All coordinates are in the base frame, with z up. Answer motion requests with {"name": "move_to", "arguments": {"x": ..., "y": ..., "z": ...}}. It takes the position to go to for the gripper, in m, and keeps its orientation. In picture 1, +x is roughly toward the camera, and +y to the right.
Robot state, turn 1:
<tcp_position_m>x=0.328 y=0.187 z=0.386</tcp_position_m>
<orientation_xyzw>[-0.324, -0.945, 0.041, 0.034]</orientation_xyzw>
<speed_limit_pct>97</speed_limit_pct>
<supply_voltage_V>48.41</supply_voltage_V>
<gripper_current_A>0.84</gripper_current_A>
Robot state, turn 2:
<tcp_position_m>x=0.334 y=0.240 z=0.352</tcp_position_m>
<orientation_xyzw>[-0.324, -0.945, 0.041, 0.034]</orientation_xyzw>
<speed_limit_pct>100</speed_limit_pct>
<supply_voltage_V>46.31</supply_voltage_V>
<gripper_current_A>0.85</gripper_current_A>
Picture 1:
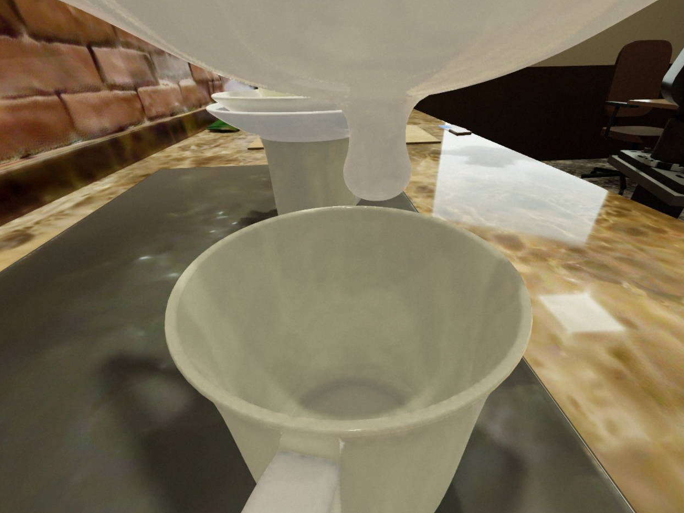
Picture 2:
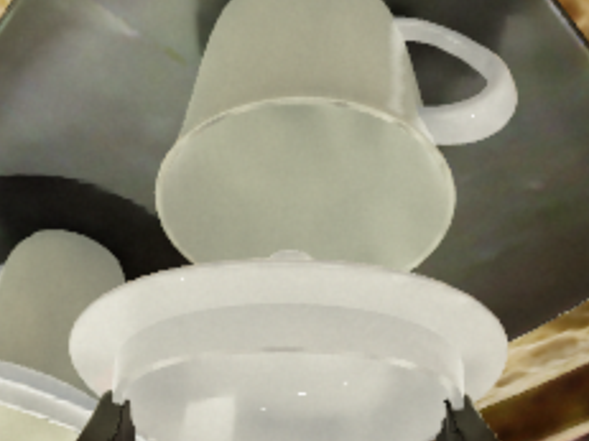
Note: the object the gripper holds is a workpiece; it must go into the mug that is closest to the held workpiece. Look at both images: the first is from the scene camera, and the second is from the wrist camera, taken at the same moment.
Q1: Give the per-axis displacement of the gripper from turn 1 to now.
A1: x=0.006 y=0.053 z=-0.034
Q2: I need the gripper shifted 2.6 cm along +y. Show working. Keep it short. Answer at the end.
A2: Now at x=0.334 y=0.240 z=0.352
Move by x=0.000 y=0.026 z=0.000
x: 0.334 + 0.000 = 0.334
y: 0.240 + 0.026 = 0.266
z: 0.352 + 0.000 = 0.352
Answer: {"name": "move_to", "arguments": {"x": 0.334, "y": 0.266, "z": 0.352}}
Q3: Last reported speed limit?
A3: 100%
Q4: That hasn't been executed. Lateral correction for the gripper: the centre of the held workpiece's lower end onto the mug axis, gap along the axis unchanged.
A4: {"name": "move_to", "arguments": {"x": 0.333, "y": 0.233, "z": 0.352}}
